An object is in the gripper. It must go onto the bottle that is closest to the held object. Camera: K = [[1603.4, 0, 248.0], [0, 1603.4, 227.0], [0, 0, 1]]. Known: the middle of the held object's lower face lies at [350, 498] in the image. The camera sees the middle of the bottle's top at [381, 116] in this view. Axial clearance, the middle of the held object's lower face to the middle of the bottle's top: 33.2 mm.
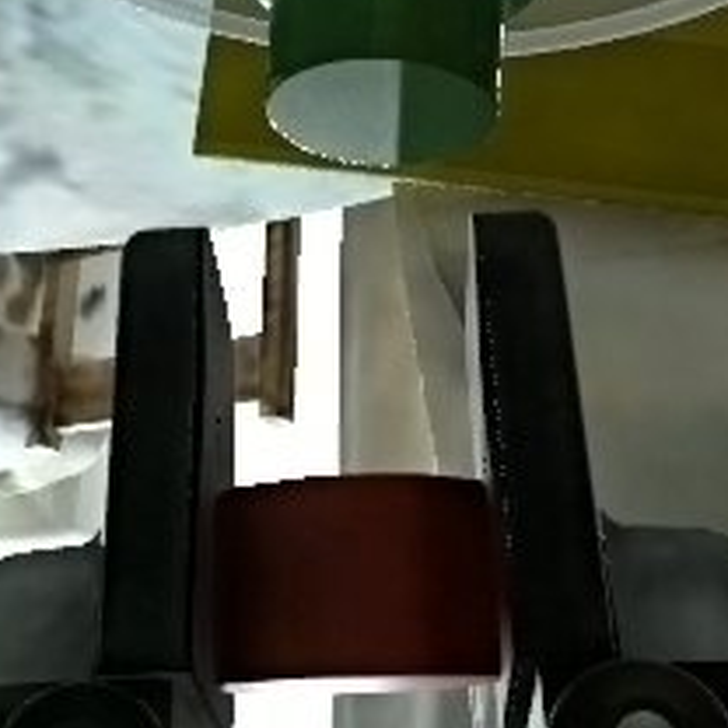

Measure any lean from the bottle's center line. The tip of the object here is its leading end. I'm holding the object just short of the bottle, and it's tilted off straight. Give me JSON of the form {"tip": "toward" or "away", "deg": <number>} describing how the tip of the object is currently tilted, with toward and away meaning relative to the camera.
{"tip": "toward", "deg": 5}

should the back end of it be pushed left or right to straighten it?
left

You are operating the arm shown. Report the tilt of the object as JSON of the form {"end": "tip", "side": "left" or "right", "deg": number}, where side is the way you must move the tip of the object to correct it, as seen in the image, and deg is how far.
{"end": "tip", "side": "right", "deg": 7}

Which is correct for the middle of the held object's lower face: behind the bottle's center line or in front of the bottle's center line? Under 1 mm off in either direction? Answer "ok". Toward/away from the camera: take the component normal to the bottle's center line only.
behind

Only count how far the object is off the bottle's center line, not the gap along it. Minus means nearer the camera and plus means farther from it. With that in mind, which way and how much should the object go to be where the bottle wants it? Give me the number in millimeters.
-1.9 mm

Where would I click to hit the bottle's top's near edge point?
[385, 57]

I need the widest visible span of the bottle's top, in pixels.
234

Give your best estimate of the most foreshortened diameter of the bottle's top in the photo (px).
109

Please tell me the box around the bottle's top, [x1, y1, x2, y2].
[265, 58, 499, 167]

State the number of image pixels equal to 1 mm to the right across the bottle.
11.6

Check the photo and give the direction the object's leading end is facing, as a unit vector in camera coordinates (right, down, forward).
[-0.03, -0.95, 0.32]

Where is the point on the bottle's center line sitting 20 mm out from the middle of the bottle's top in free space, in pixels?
[368, 334]

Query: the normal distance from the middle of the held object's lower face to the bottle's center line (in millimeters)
2.0
